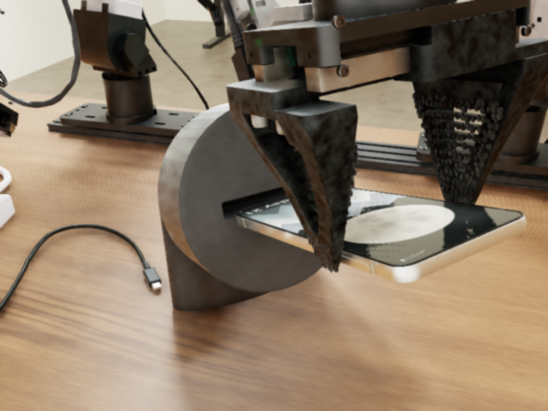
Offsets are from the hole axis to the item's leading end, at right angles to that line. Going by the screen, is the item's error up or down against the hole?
The error is down on the screen.

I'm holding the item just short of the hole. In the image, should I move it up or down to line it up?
up

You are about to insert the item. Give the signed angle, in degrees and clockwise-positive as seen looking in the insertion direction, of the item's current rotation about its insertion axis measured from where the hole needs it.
-2.4°

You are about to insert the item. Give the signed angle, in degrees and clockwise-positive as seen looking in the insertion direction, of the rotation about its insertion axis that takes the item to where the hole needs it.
+2.4°

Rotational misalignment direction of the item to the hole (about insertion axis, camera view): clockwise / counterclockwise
counterclockwise
